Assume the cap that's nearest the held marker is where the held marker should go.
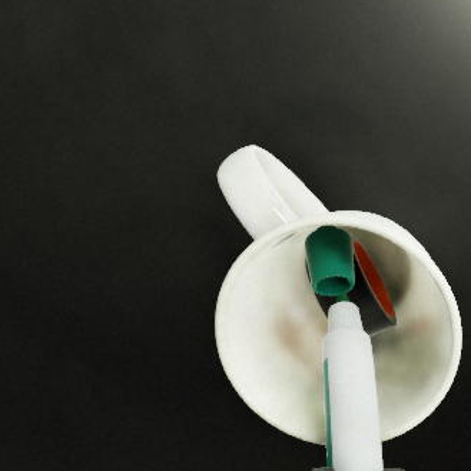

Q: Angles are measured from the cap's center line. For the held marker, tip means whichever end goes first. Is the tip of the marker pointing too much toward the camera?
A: No
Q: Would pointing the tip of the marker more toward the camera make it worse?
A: No
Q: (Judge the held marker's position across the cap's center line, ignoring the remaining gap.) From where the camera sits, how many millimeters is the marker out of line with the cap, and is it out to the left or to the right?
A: 3 mm, to the right
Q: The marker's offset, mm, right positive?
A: 3 mm
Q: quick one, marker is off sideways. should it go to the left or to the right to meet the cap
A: to the left
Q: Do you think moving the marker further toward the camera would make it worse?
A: Yes
